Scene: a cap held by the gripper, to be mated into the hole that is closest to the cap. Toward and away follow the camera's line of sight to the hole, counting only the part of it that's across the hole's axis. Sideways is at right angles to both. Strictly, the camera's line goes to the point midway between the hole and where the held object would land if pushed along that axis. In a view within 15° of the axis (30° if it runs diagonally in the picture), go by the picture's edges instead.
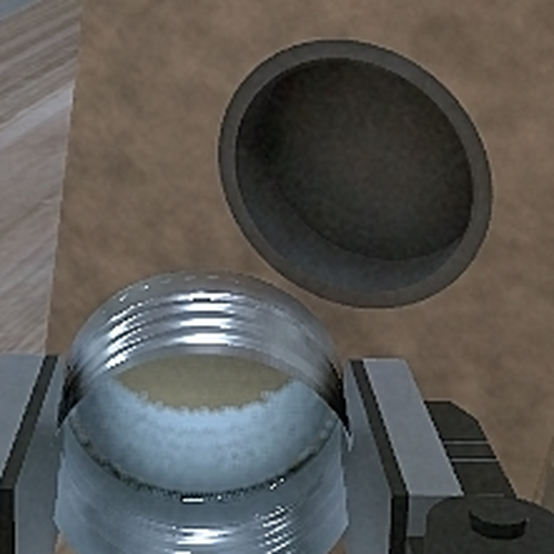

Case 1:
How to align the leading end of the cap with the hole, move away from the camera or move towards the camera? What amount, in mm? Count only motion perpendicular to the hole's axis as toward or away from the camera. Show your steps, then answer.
Leading end at (203, 387), hole at (349, 178)
Gap along the axis ≈ 37.9 mm
Pushed straight in, it lands at (314, 257)
Its miss has a component of 82.3 px away from the camera
Scale that way ≈ 5.71 px/mm
Offset = 82.3 / 5.71 = 14.4 mm
Answer: towards, 14.4 mm

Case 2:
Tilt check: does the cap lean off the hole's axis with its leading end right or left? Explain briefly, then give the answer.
Leading end at (203, 387)
10 mm back along its center line: (202, 437)
If it were straight, that would be at (166, 430)
The difference has a component of 32.2 px right
At about 8.49 px/mm, that's 32.2 / 8.49 = 3.8 mm
Its rear end leans asin(3.8 / 10) = 22° that way, so its leading end points left
Answer: left
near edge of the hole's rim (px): (424, 92)
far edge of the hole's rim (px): (281, 256)
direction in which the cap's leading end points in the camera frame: [-0.01, -0.41, 0.91]
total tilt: 26°
